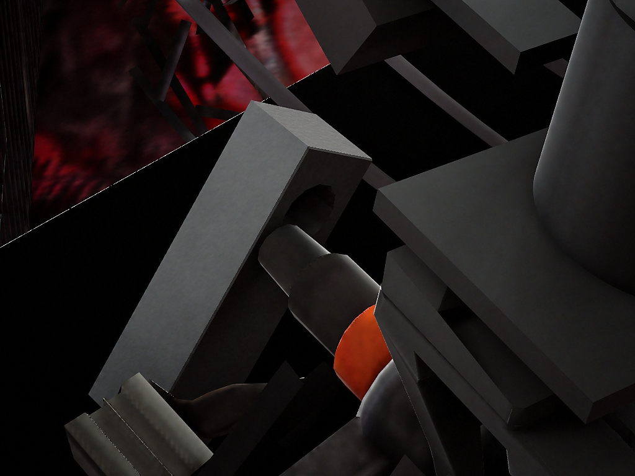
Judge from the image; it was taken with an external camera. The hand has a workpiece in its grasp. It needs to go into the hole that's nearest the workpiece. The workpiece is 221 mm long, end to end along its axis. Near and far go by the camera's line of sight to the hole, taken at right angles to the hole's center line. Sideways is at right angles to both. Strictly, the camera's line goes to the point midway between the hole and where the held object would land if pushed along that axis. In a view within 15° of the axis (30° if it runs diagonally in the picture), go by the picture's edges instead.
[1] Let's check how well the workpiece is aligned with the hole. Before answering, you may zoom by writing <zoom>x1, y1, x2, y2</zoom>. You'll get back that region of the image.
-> <zoom>150, 140, 440, 430</zoom>
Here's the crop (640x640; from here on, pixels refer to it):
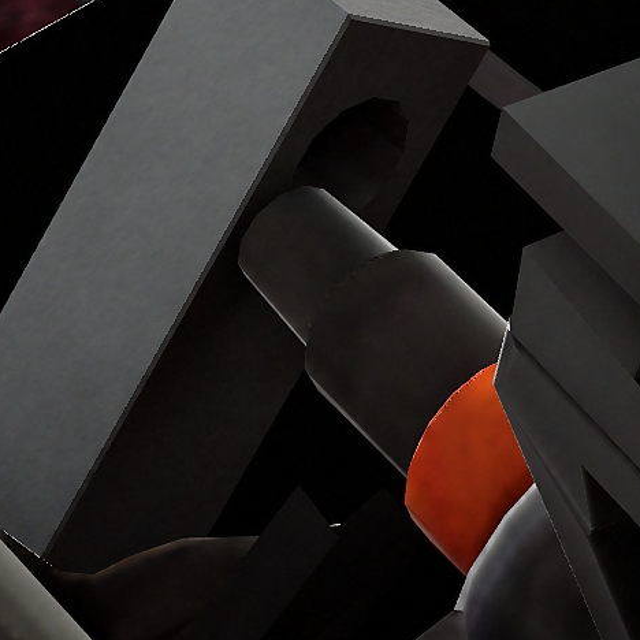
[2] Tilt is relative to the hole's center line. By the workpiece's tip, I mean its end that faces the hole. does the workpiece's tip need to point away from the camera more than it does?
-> no
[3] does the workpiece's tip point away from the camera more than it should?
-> yes
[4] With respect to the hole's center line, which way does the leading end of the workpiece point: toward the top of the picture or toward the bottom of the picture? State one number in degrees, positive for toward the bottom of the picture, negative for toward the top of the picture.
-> -2.9
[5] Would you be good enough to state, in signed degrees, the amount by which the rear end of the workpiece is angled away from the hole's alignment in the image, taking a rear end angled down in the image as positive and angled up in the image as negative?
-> +2.9°
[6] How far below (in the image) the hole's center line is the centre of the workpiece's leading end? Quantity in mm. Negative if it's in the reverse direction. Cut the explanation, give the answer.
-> +11.3
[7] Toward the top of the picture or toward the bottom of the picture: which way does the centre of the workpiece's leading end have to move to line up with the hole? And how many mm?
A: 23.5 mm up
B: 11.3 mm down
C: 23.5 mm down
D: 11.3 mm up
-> D
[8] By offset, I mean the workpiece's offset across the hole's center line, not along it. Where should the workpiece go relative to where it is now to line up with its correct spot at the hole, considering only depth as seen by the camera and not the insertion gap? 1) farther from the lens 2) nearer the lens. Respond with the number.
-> 1
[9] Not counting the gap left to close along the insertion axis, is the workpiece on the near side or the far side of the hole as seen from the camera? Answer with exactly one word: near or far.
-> near
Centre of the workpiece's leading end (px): (285, 233)
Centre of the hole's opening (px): (348, 163)
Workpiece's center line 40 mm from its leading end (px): (492, 435)
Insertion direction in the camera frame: [-0.65, -0.54, 0.53]
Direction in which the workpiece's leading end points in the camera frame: [-0.60, -0.57, 0.56]
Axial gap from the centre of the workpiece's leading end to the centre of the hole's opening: 2.4 mm
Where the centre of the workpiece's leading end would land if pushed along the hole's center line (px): (272, 222)
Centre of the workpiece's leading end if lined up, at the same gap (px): (361, 174)
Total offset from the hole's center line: 12.1 mm
